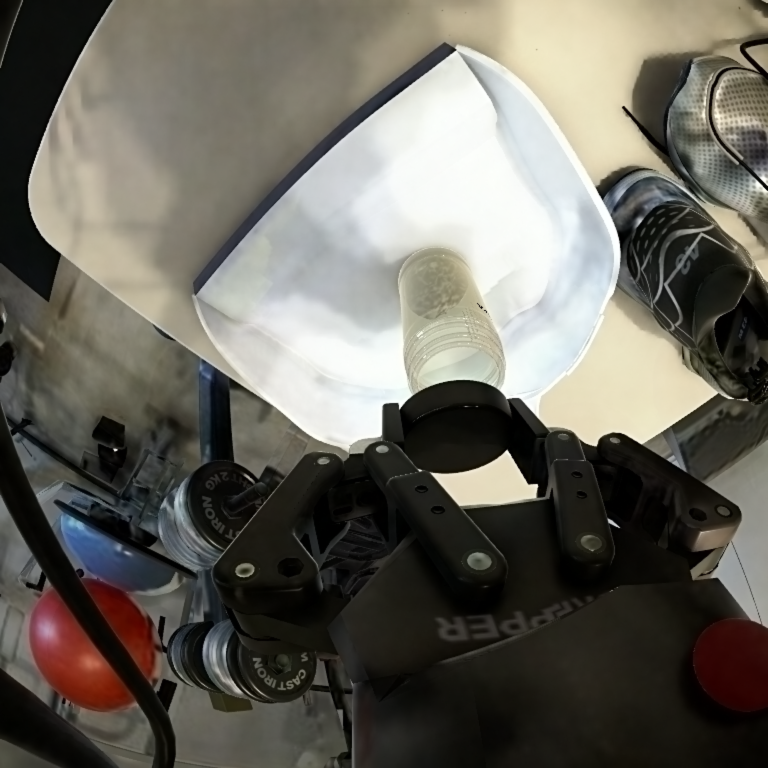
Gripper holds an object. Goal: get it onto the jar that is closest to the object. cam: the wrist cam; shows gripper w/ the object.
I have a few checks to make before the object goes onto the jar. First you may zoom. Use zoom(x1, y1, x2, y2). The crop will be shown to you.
zoom(370, 310, 560, 500)
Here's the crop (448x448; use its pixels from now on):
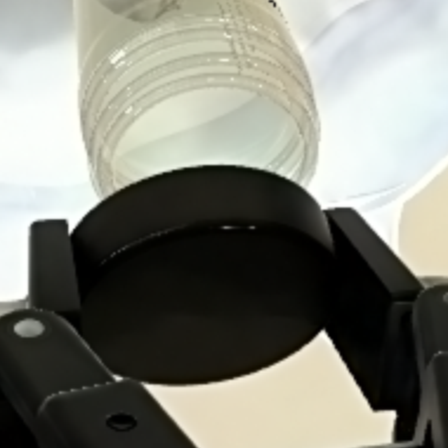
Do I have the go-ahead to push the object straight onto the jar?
Not yet. Tilt the object's rear end 5° towards the camera, pivoting on its leading end. Shift the object 6 mm right and 9 mm towards the camera. Then push it straight on.
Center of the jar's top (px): (210, 169)
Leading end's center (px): (196, 258)
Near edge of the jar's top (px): (192, 78)
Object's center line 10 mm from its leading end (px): (204, 302)
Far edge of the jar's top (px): (224, 247)
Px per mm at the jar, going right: 5.3
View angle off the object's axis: 53°
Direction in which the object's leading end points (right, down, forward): [-0.02, -0.72, 0.69]
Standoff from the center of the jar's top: 13 mm
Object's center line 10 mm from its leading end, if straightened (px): (203, 299)
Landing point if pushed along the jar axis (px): (187, 208)
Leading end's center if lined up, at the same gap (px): (220, 219)
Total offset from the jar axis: 10 mm
